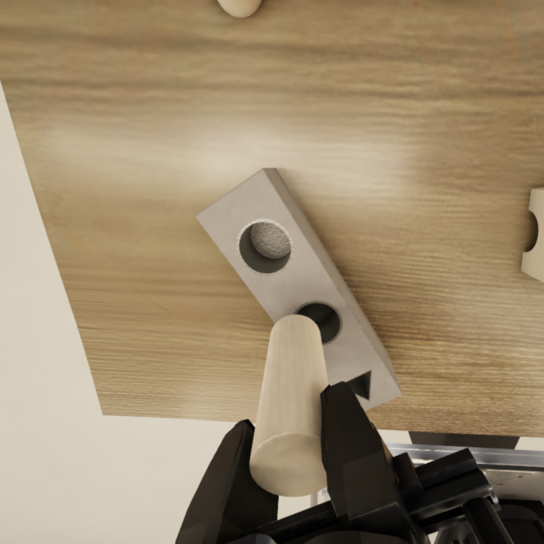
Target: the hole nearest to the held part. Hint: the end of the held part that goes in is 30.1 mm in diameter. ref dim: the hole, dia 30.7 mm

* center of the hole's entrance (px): [317, 324]
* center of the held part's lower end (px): [295, 336]
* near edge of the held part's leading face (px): [296, 313]
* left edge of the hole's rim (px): [293, 322]
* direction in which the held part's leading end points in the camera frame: [-0.06, -0.39, 0.92]
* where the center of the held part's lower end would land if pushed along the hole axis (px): [297, 321]
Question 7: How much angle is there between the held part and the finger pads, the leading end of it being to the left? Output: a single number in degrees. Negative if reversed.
2
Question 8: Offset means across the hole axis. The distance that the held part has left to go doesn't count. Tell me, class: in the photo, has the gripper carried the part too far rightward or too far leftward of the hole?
It has carried it too far leftward.
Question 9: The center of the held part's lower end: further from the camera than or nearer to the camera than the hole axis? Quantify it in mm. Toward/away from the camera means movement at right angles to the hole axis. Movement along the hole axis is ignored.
1.0 mm nearer
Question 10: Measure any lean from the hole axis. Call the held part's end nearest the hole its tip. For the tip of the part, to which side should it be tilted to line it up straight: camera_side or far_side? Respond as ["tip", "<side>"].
["tip", "camera_side"]
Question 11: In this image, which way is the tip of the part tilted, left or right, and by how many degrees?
Left, 4 degrees
